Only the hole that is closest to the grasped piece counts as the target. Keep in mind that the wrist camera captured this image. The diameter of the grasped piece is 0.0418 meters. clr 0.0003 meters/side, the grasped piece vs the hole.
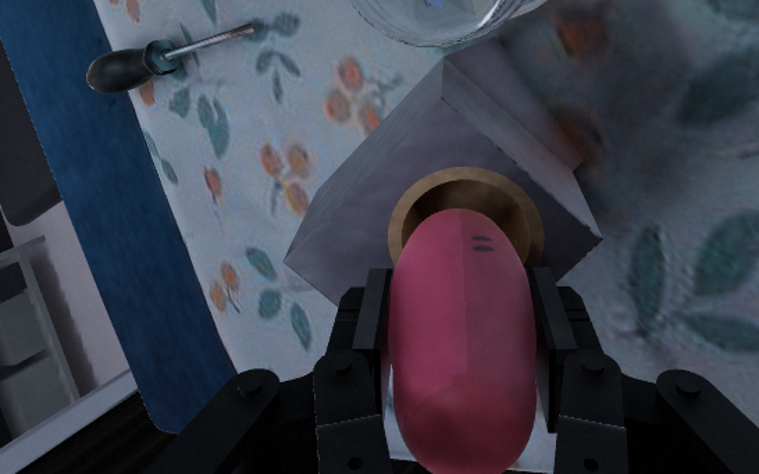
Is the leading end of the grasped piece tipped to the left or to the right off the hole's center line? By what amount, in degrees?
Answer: Left, 1°
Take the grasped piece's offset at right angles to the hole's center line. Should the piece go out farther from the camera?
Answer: No
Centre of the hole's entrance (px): [465, 239]
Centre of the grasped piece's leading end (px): [458, 254]
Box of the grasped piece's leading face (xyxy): [406, 207, 509, 300]
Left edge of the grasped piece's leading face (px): [406, 255]
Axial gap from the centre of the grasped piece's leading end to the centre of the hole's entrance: 1.7 mm
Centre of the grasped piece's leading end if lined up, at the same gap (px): [465, 242]
